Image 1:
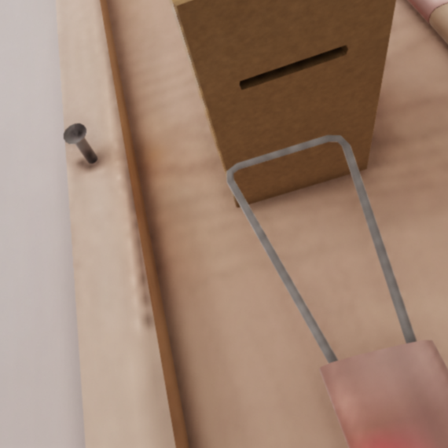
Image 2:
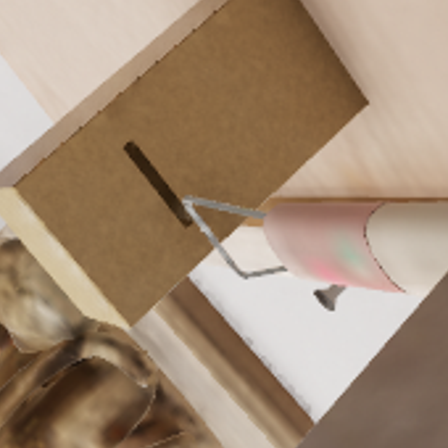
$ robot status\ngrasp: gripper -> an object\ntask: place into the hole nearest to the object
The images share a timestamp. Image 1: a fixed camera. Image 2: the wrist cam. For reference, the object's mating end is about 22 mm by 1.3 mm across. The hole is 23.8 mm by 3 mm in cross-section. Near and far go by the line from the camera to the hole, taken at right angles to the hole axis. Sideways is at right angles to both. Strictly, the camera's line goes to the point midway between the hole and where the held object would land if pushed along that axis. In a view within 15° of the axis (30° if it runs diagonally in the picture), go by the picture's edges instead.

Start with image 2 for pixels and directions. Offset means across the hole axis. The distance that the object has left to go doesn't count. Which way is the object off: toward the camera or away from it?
Away from the camera, 2.8 mm.
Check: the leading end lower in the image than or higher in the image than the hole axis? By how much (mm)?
11.1 mm lower
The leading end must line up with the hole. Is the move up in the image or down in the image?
Up
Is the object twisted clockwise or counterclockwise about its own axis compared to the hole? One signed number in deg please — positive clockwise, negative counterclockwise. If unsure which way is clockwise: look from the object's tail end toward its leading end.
0
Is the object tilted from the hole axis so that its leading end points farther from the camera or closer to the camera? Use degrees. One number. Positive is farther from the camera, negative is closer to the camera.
-1
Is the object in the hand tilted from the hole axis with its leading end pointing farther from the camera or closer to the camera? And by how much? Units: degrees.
1 degree closer
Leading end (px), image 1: (280, 149)
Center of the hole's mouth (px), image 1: (292, 68)
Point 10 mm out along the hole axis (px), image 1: (310, 101)
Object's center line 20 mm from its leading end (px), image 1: (326, 252)
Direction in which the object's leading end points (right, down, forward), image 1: [-0.17, -0.78, 0.60]
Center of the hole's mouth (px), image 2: (159, 184)
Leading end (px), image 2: (210, 237)
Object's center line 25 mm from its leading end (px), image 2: (267, 240)
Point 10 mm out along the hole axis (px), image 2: (176, 184)
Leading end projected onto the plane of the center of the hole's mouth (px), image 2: (170, 234)
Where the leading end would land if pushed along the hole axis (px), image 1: (243, 67)
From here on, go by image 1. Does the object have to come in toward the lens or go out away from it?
out
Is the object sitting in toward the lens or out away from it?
in
